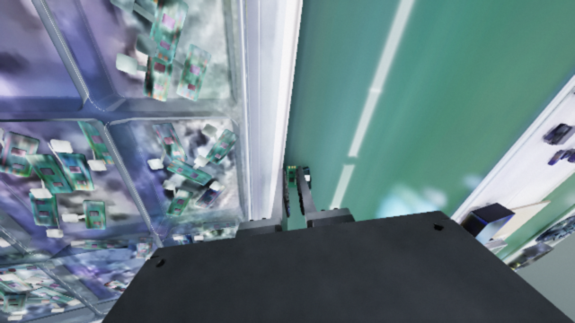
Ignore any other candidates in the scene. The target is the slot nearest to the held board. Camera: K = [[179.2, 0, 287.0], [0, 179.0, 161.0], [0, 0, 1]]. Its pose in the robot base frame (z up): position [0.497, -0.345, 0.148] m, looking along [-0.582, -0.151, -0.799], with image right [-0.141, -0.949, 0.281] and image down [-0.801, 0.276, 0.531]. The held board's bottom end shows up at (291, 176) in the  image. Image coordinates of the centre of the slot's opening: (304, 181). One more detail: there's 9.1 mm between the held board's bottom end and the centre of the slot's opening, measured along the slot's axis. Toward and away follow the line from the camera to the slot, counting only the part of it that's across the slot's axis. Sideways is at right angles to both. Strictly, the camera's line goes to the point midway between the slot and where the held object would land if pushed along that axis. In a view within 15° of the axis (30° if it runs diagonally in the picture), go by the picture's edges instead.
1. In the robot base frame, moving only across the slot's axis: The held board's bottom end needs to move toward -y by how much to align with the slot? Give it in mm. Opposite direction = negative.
15.7
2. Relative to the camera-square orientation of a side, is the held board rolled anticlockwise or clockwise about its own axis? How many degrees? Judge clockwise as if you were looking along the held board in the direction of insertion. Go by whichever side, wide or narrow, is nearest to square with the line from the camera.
Clockwise, 6°
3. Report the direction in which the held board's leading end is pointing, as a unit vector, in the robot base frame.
[0.00, -0.23, -0.97]
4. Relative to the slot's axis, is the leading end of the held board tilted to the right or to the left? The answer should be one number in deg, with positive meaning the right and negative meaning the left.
13
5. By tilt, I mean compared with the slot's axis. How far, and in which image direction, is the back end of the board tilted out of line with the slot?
13° to the left
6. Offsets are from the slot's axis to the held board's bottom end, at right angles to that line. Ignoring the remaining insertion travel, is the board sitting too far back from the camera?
No.
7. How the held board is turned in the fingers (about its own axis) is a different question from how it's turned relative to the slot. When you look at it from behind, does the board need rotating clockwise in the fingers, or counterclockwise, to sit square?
counterclockwise
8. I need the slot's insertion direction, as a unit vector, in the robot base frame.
[0.00, 0.00, -1.00]
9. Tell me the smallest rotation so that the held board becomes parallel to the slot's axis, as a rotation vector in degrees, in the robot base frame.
[13, 0, 0]
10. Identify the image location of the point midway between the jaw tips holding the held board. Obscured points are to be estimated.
(291, 178)
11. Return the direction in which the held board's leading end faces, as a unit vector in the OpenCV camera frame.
[-0.05, -0.58, 0.81]
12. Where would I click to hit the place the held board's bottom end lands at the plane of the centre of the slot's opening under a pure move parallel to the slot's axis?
(289, 171)
